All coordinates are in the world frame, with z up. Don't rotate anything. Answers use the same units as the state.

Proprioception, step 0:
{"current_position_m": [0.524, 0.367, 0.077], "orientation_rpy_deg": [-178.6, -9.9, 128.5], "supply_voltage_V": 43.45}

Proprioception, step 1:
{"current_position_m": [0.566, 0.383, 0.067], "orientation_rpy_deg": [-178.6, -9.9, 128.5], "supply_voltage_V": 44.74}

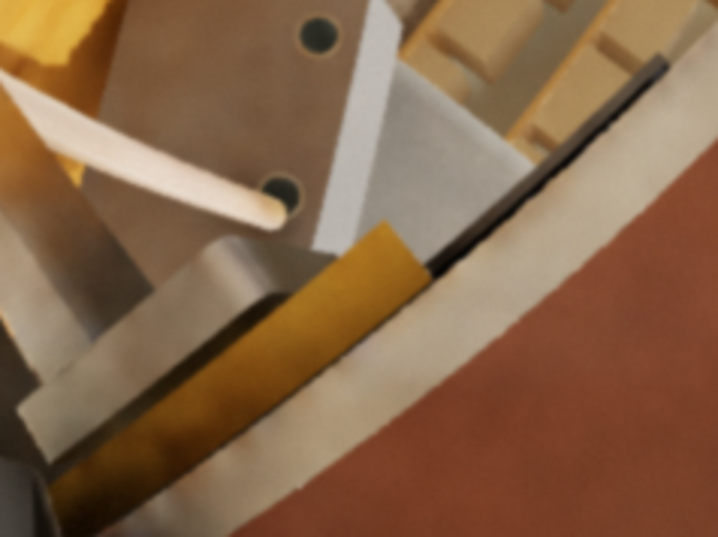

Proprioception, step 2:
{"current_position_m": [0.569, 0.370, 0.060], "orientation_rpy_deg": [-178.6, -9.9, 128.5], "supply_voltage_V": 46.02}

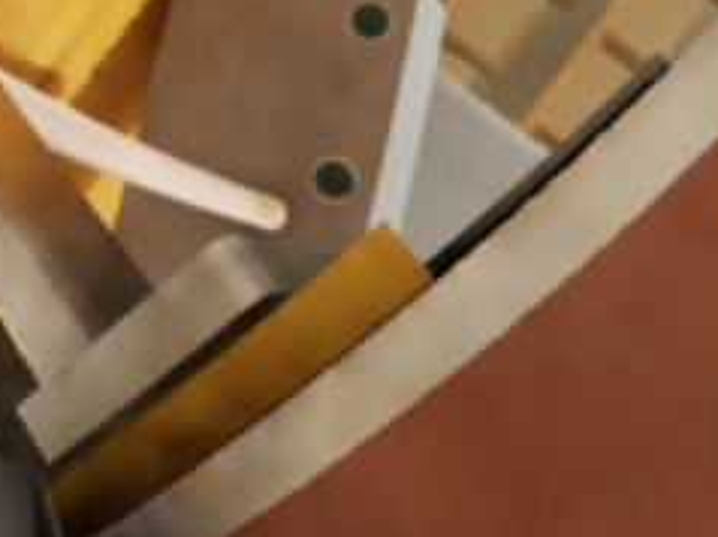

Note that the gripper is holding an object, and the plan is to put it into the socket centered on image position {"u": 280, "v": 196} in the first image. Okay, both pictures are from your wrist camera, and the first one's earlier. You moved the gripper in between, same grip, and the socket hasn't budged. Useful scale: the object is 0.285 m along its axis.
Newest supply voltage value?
46.02 V

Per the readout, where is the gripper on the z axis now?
0.060
